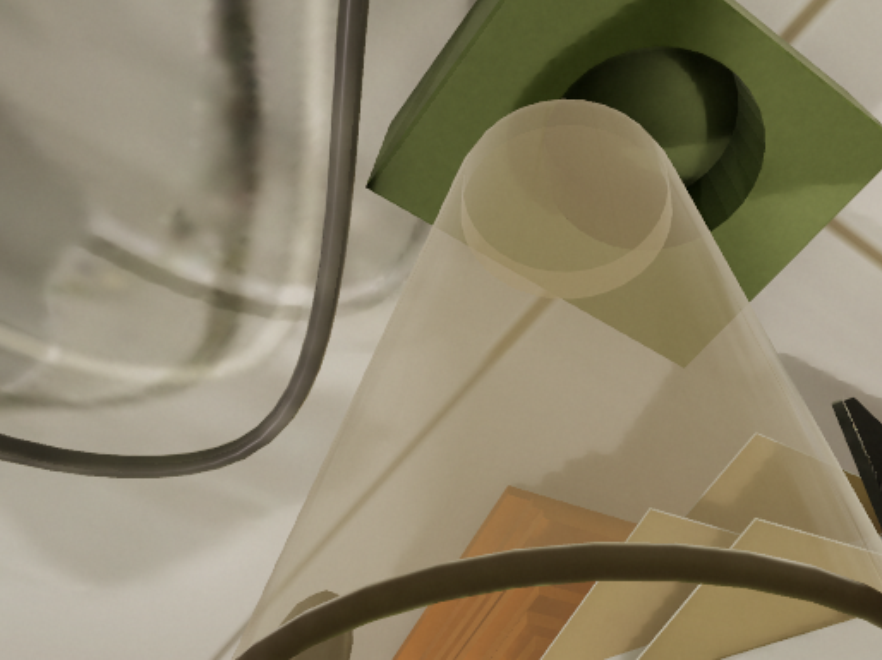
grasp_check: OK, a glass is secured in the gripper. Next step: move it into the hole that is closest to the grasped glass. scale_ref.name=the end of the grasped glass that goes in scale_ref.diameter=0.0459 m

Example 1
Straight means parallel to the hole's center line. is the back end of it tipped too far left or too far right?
left
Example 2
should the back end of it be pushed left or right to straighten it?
right
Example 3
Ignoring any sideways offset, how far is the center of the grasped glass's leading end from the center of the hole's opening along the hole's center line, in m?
0.0145 m
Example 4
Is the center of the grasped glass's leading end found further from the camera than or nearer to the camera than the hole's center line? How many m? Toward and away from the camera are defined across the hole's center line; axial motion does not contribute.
Nearer, 0.0043 m
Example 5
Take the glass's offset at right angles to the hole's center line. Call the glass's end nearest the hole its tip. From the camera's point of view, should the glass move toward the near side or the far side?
Toward the far side.
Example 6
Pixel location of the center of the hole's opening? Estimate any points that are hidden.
(654, 155)
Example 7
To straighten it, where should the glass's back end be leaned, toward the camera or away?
It should be leaned toward the camera.
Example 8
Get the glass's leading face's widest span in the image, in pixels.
209 px
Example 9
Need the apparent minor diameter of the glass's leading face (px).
175 px
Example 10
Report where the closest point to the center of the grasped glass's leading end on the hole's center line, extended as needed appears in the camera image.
(666, 188)
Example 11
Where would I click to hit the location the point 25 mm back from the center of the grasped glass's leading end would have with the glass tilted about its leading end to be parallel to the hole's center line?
(574, 265)
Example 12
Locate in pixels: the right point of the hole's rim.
(764, 129)
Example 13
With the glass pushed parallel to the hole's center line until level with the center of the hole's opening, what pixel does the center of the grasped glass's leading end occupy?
(562, 157)
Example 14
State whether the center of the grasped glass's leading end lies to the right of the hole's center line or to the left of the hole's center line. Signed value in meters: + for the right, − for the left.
-0.0187
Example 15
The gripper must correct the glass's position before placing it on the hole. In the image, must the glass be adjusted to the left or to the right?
To the right
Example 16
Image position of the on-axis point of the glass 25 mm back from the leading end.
(569, 275)
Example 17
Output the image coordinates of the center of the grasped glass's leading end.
(566, 191)
